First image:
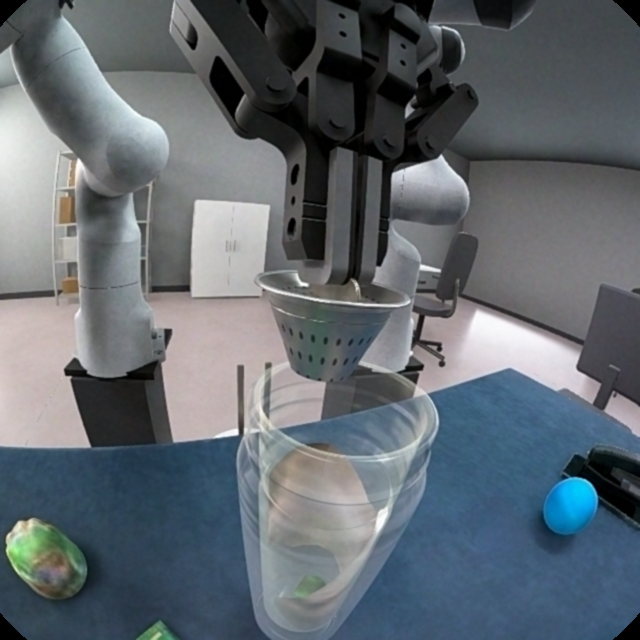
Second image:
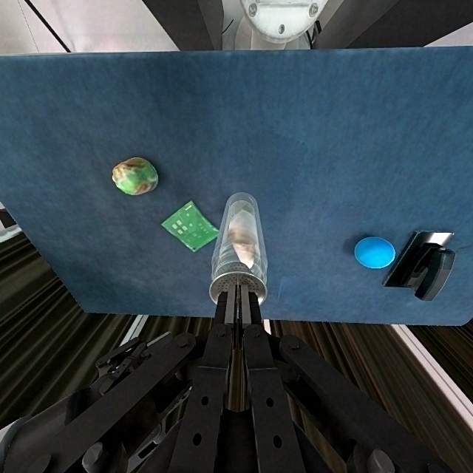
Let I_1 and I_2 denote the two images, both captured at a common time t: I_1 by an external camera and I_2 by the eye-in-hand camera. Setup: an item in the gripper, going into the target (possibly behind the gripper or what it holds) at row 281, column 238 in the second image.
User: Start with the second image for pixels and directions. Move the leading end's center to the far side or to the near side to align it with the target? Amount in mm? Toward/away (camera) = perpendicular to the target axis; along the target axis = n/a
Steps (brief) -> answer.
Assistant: The second image: leading end at [238, 270], target at [238, 281]
The first image: leading end at [320, 366], target at [345, 396]
Let g be the gap along the axis, d the offset away from the second image's camera, and s the offset to the right in the second image
s ≈ -0.7 mm
In the second image it looks -9.6 mm out along the axis: 0.72 g + 0.7 d = -9.6
In the first image it looks 7.9 mm out along the axis: 0.86 g - 0.42 d + 0.3 s = 7.9
Solving: g = 1.8 mm, d = -15.6 mm
Final answer: far side, 15.6 mm
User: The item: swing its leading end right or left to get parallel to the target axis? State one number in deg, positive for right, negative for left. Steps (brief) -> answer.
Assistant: Leading end at [238, 270]
30 mm back along its center line: [238, 296]
If it were straight, that would be at [237, 296]
The difference has a component of 0.7 px right
At about 1.28 px/mm, that's 0.7 / 1.28 = 0.5 mm
Its tail end leans asin(0.5 / 30) = 1° that way, so its leading end points left
Final answer: 1
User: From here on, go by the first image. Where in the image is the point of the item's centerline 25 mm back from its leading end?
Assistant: [331, 291]
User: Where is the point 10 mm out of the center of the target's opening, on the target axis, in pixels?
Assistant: [351, 365]
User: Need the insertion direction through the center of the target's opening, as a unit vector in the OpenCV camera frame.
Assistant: [-0.12, 0.95, 0.30]
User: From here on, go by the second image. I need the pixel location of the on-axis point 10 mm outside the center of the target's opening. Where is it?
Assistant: [238, 288]
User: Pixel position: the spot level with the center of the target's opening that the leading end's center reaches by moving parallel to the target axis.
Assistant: [238, 269]
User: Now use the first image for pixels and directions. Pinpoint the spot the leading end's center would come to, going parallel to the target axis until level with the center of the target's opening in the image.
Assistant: [320, 371]
